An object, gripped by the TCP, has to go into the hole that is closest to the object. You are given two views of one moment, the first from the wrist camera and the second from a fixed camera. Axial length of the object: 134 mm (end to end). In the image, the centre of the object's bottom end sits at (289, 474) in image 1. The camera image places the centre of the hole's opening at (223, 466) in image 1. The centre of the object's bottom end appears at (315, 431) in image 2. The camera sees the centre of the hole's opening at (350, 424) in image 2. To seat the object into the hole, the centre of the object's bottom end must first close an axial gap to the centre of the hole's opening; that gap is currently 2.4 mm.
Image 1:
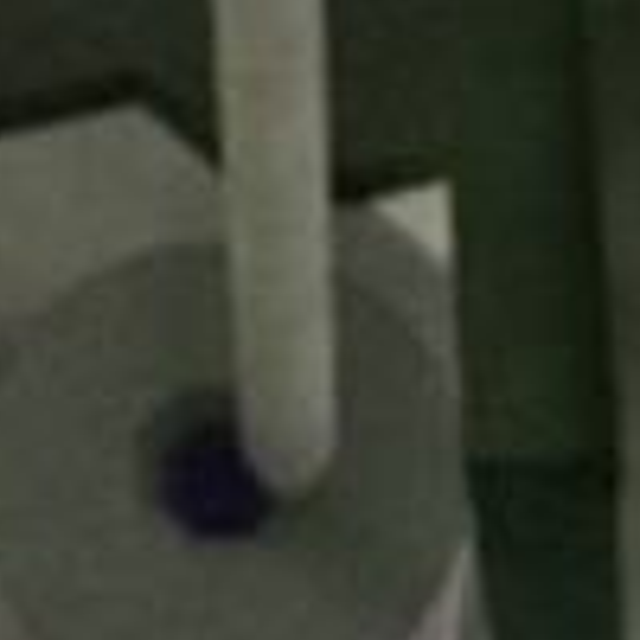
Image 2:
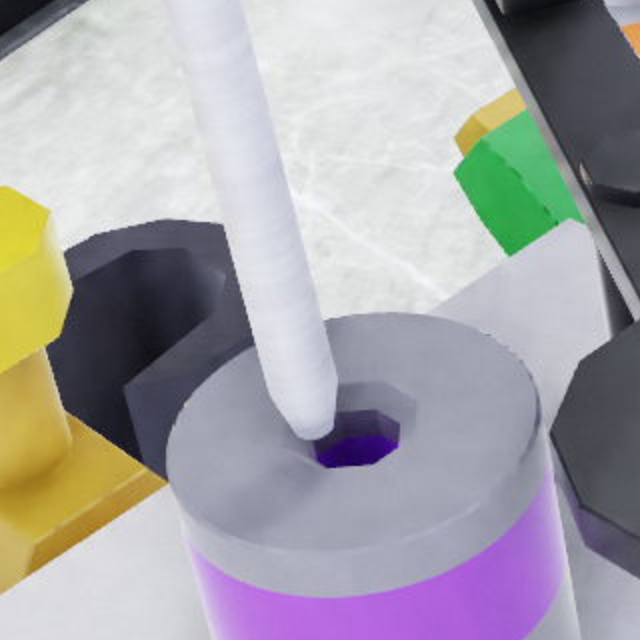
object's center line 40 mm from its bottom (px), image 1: (271, 83)
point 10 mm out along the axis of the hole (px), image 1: (227, 370)
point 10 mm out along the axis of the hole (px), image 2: (326, 314)
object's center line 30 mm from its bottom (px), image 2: (218, 64)
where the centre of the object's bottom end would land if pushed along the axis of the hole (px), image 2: (321, 457)
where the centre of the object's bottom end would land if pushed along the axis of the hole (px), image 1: (287, 496)

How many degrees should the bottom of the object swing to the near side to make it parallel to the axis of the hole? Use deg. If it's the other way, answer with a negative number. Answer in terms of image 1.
3

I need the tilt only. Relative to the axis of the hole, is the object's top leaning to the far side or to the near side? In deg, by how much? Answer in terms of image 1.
near side, 3°

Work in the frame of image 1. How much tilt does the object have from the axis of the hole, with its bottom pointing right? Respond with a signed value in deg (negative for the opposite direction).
3

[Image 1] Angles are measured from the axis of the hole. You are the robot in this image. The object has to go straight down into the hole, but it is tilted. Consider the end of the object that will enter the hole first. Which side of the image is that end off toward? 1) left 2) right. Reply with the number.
2

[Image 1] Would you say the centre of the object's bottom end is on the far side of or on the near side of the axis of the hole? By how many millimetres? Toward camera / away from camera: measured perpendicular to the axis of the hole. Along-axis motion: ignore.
near side, 1.5 mm

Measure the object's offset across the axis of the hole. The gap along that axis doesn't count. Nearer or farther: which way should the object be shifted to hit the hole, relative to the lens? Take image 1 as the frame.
Farther

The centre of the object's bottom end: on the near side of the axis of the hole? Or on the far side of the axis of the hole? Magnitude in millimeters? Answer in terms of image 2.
near side, 3.0 mm

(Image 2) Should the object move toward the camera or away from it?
away
